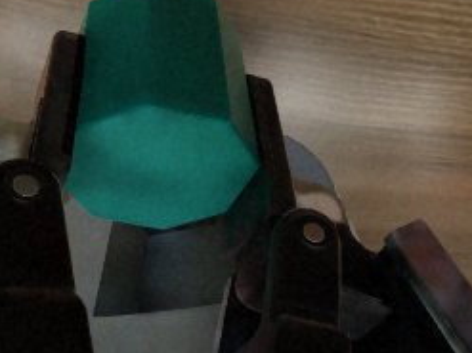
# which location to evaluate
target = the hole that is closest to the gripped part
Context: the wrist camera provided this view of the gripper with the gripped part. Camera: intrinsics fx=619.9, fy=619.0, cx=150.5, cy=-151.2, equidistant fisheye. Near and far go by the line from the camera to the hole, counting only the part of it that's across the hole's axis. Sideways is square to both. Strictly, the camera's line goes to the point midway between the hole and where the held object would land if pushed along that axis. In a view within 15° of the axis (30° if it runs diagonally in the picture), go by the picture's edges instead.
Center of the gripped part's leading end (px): (192, 152)
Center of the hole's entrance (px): (172, 243)
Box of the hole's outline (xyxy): [92, 169, 244, 317]
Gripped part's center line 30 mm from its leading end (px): (131, 69)
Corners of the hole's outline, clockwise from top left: (117, 196), (244, 169), (243, 299), (92, 317)
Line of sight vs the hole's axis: 42.3°
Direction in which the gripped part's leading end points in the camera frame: [0.45, 0.83, 0.33]
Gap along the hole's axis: 31 mm
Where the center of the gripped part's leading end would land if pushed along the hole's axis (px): (238, 222)
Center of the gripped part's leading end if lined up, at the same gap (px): (119, 176)
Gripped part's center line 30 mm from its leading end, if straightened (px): (135, 61)
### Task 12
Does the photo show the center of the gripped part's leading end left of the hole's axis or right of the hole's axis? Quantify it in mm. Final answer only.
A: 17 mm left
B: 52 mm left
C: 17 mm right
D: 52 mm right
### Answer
C
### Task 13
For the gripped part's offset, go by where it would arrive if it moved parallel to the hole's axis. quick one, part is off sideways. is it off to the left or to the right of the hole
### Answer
to the right
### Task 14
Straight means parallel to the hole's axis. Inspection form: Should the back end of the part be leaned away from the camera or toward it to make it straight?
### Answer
The back end should be leaned 3.4° away from the camera.
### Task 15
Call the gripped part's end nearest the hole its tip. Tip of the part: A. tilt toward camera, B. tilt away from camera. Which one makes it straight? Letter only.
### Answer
A
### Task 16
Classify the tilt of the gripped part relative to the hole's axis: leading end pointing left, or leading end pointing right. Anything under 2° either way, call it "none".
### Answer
Right
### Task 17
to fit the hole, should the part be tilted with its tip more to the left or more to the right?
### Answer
left
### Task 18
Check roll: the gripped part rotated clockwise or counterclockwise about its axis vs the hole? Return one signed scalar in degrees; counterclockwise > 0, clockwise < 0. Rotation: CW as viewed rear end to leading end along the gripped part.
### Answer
4.5
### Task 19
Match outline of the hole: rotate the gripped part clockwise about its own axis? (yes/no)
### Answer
Yes
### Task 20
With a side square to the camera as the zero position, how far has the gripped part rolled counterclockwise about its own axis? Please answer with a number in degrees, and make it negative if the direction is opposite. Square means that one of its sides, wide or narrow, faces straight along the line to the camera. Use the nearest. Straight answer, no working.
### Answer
-24.5
